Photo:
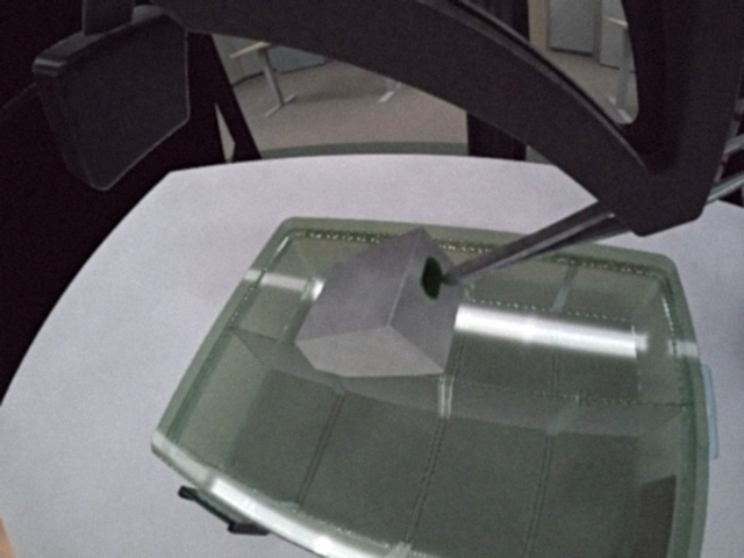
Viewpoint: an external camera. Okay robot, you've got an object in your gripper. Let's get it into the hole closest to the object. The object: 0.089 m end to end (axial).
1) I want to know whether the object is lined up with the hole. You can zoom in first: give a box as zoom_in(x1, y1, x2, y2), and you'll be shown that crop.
zoom_in(360, 170, 540, 350)
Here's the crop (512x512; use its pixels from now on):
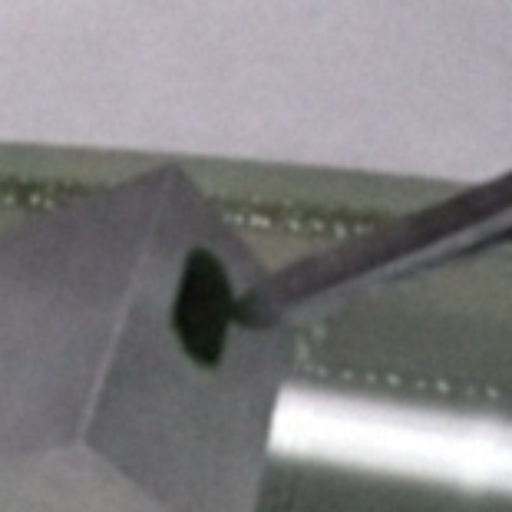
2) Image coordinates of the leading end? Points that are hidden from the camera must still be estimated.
(233, 315)
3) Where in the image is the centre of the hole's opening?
(204, 306)
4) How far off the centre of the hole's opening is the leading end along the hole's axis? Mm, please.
1 mm
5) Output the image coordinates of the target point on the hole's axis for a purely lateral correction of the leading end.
(215, 303)
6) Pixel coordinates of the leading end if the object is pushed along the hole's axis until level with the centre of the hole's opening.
(221, 318)
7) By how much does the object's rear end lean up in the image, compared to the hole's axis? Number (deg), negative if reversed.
3.6
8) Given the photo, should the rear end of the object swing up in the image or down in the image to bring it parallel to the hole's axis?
Down
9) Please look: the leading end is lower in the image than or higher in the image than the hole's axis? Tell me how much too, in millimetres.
Lower, 1 mm
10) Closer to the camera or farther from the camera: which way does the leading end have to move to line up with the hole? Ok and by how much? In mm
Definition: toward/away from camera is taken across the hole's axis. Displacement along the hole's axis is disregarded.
Closer, 2 mm
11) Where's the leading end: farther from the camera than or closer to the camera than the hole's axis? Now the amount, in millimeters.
Farther, 2 mm
